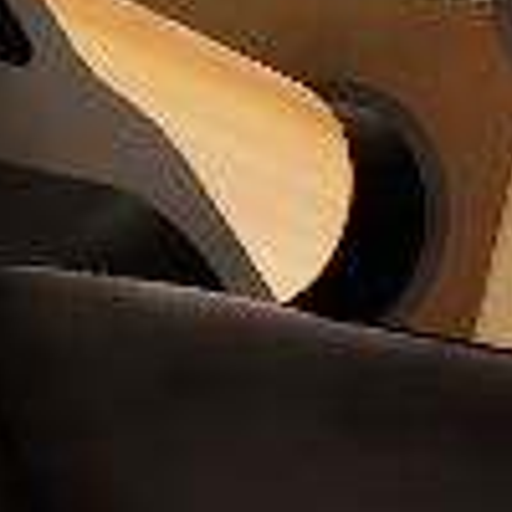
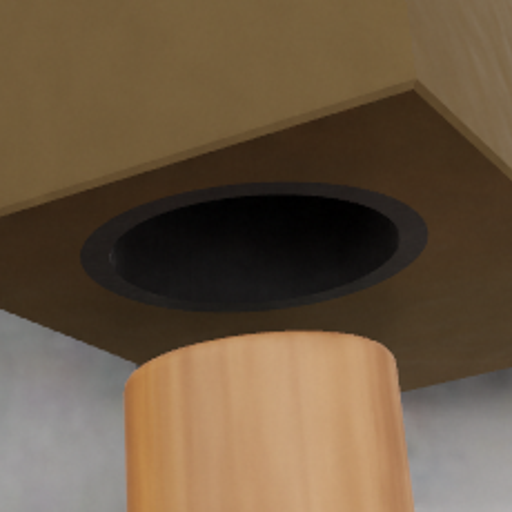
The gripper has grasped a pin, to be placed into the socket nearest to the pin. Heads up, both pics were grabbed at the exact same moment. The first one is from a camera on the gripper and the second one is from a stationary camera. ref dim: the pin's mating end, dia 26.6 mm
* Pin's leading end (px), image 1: x=257, y=195
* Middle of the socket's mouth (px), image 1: x=313, y=222
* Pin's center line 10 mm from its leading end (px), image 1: x=201, y=172
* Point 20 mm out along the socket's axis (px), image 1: x=212, y=180
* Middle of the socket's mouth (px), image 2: x=256, y=253
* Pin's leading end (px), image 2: x=260, y=368
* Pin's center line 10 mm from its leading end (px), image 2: x=269, y=474
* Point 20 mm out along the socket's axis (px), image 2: x=269, y=453
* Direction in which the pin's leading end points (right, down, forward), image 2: [-0.11, -0.88, 0.46]
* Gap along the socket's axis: 11.7 mm
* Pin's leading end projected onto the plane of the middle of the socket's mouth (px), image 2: x=253, y=254
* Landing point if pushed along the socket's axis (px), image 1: x=314, y=218
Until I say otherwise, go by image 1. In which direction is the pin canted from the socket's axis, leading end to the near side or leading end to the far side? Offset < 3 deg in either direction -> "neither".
neither
